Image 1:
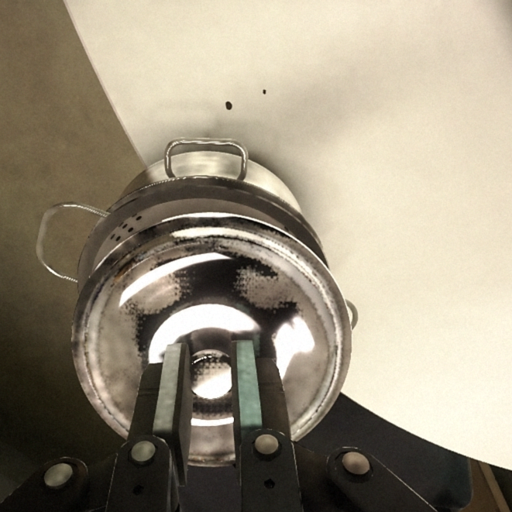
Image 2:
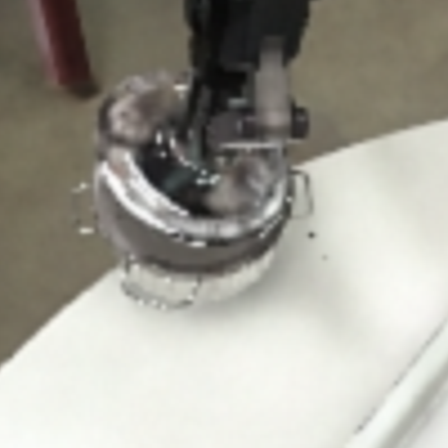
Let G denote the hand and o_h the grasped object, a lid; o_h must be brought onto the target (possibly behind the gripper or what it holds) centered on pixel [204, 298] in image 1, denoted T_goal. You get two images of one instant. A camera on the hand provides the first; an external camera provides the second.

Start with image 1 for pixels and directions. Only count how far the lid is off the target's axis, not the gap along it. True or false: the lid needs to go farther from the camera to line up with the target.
True
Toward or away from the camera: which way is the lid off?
Toward the camera
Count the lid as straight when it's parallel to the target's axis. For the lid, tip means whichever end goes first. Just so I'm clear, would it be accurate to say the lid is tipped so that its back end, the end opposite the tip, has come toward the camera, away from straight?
Yes
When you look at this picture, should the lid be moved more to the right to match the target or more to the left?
left
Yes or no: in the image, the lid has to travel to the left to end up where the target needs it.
Yes
